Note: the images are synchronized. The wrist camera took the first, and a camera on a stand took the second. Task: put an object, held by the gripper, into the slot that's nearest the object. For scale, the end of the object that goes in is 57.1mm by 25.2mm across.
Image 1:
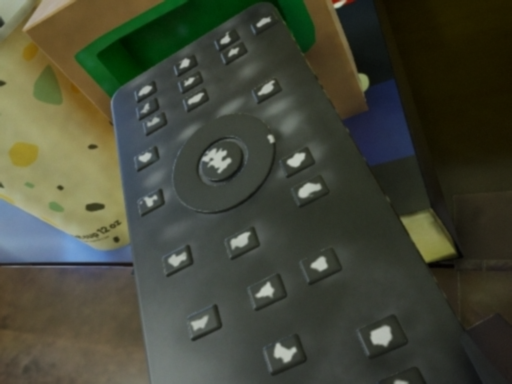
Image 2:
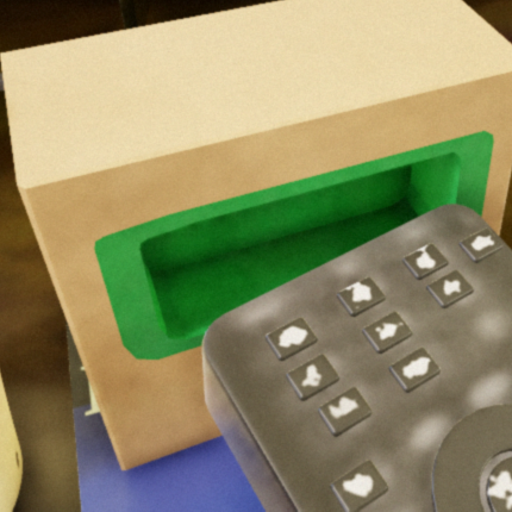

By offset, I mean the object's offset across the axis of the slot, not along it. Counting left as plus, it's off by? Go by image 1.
-3.5 mm
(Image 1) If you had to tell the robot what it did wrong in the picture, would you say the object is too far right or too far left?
I'd say it's too far right.
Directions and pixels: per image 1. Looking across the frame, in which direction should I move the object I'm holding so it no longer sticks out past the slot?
To the left.
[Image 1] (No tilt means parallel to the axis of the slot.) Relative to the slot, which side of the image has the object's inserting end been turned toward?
Left
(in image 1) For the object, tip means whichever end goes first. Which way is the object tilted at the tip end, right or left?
Left
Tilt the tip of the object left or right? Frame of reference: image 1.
Right
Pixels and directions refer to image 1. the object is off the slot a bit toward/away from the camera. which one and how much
away, 2.9 mm
